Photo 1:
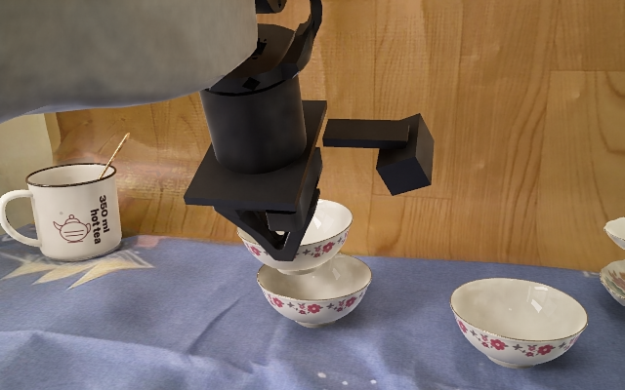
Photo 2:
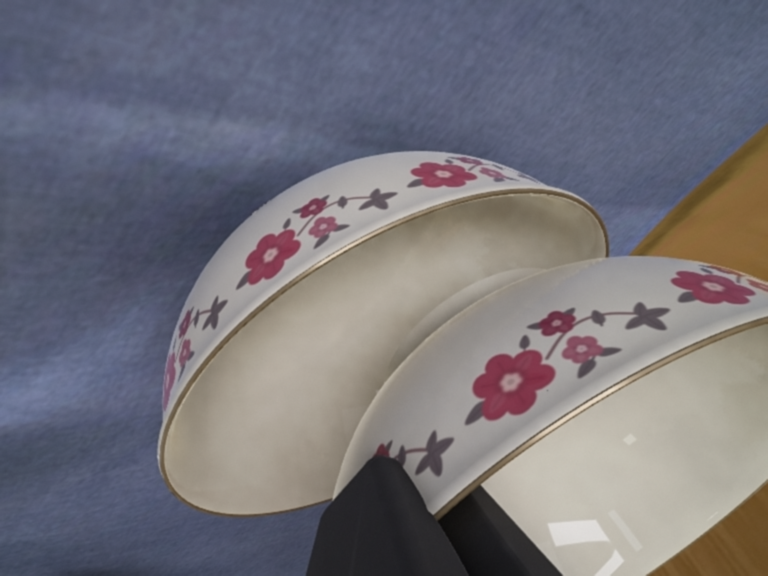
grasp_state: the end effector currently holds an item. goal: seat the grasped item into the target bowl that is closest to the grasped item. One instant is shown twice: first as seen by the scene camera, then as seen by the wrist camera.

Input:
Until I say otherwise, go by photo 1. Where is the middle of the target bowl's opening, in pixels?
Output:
(314, 273)
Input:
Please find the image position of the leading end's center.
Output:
(299, 263)
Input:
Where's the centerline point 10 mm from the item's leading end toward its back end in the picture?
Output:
(298, 252)
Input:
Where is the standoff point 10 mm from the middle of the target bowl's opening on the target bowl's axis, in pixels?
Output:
(314, 261)
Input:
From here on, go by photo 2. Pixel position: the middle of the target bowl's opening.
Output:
(402, 376)
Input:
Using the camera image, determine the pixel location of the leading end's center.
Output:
(479, 347)
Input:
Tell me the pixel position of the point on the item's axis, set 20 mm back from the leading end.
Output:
(541, 435)
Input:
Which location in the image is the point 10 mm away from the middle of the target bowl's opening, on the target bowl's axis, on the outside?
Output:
(429, 420)
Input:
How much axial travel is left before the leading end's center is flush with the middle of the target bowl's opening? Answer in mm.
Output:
4.6 mm
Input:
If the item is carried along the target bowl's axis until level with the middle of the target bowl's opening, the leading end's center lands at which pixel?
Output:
(466, 328)
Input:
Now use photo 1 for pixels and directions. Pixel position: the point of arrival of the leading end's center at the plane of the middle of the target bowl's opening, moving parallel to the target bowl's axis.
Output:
(299, 268)
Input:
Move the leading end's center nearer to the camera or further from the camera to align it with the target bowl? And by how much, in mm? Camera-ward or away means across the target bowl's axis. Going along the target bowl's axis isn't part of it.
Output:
9.3 mm nearer
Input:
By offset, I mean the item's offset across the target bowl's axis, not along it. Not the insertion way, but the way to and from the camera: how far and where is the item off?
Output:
9.3 mm too far from the camera
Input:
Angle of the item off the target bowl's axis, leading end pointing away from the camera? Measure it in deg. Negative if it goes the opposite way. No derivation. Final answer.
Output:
4
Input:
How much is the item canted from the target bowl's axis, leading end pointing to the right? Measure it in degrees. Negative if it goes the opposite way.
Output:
5
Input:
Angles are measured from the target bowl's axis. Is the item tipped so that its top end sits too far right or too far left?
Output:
left
